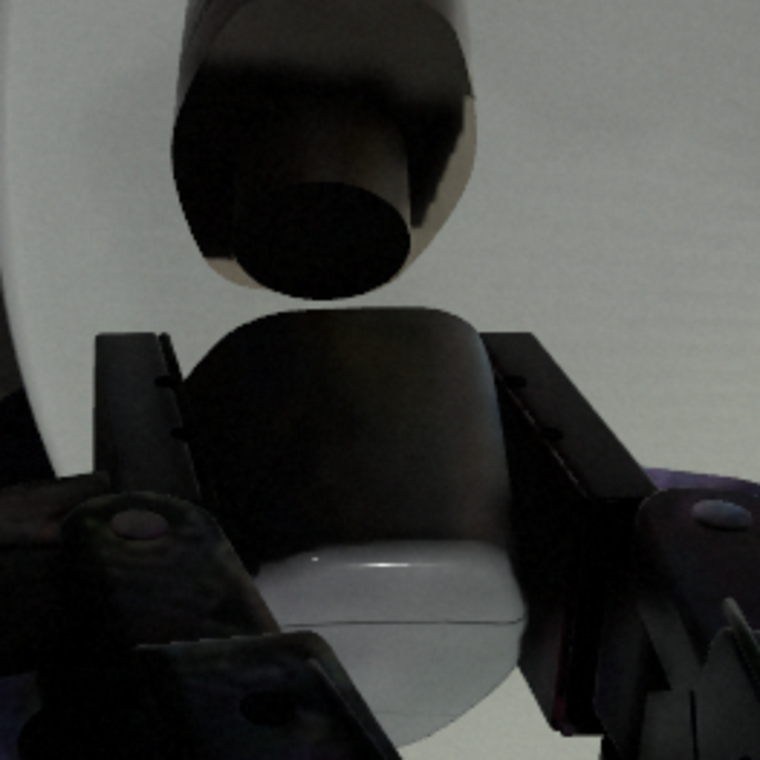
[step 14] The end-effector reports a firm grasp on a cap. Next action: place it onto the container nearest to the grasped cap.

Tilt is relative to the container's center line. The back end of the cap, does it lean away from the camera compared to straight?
Yes
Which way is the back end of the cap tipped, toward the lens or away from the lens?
Away from the lens
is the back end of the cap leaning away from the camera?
yes
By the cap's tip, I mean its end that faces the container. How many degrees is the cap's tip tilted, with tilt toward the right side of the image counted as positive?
-8°
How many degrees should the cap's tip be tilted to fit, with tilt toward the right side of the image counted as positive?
8°
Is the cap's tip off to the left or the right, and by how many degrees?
The left, 8°
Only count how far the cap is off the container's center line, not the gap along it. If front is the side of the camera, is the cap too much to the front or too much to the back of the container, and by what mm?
Too much to the back, 2.7 mm.
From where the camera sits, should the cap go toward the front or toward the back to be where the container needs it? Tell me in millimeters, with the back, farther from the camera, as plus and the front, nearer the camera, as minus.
-2.7 mm
